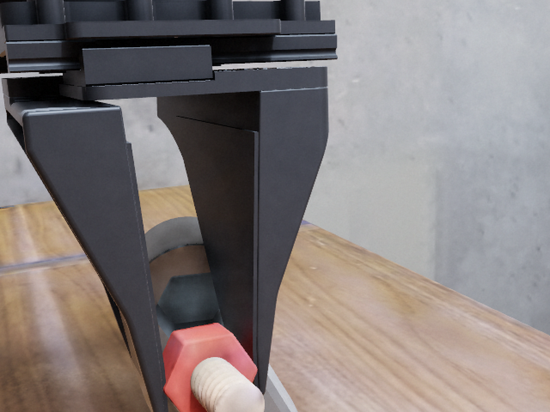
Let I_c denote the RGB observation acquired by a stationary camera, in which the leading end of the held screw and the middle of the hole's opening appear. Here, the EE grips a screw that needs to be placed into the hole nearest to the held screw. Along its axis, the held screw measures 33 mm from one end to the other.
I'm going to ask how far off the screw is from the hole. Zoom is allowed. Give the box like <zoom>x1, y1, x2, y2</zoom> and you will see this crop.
<zoom>80, 192, 300, 412</zoom>
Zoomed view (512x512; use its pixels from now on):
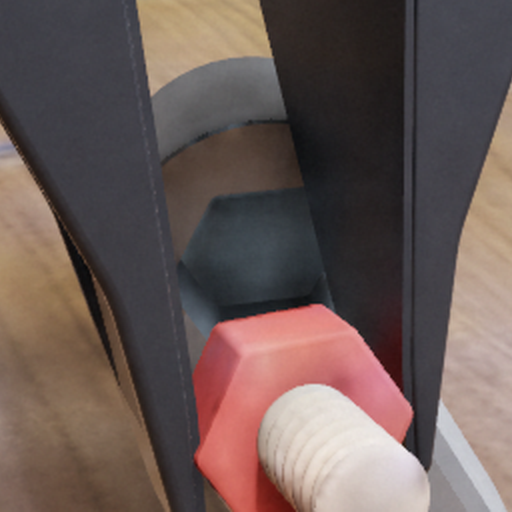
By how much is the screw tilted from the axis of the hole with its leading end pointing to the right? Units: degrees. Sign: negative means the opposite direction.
-13
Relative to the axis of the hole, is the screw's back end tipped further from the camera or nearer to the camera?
Nearer
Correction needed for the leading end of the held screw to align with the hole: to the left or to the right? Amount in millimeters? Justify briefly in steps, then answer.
Leading end at (274, 403), hole at (270, 274)
Gap along the axis ≈ 31.6 mm
Pushed straight in, it lands at (252, 299)
Its miss has a component of 22.5 px to the left
Scale that way ≈ 7.51 px/mm
Offset = 22.5 / 7.51 = 3.0 mm
Final answer: 3.0 mm right
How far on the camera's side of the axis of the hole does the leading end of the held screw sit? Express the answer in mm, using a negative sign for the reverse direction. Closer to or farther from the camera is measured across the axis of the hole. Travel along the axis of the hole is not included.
-2.8
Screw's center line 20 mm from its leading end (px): (331, 461)
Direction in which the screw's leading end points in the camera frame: [-0.40, -0.08, 0.91]
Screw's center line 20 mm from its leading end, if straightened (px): (293, 489)
